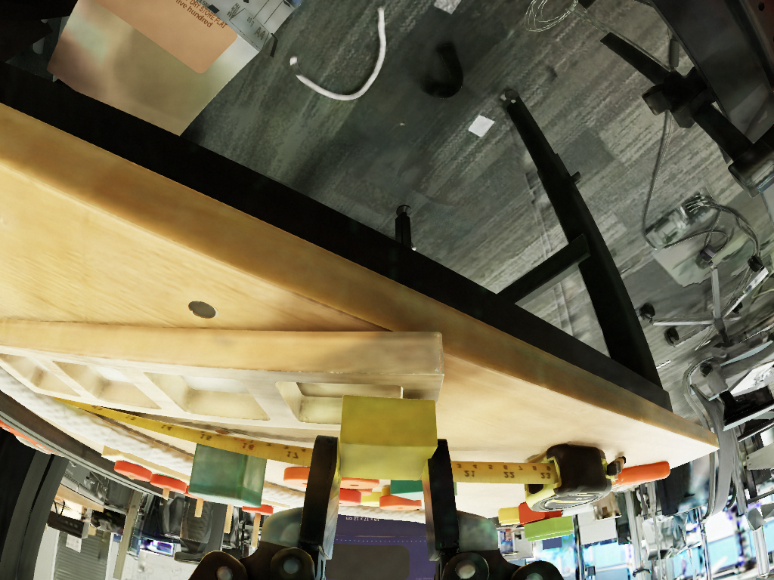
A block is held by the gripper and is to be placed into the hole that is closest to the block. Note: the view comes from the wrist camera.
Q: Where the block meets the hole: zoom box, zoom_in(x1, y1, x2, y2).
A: zoom_in(190, 160, 610, 580)
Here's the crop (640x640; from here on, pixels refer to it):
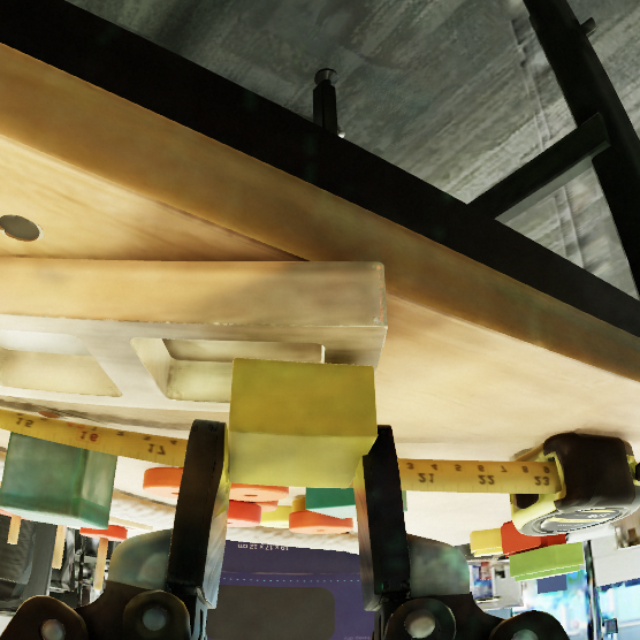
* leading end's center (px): (296, 396)
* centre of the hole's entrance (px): (234, 375)
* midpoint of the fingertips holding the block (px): (293, 435)
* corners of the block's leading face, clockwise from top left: (233, 355), (374, 363), (347, 428), (231, 421)
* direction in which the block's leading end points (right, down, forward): [0.01, -0.70, 0.71]
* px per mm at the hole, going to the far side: 1.6
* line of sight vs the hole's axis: 69 degrees
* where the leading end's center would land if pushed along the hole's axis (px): (296, 377)
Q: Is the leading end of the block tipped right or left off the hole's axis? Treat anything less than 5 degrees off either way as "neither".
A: neither
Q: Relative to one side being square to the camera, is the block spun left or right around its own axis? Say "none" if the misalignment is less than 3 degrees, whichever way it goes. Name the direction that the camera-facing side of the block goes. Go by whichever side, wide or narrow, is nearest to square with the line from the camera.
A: right
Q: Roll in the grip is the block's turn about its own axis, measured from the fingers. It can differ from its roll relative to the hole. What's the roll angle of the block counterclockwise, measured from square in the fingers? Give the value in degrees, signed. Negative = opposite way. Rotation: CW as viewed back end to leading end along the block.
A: -6
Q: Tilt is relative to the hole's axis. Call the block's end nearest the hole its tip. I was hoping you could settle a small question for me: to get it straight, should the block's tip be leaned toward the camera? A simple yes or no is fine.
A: Yes
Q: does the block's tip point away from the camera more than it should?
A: yes
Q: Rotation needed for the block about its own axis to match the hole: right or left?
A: left
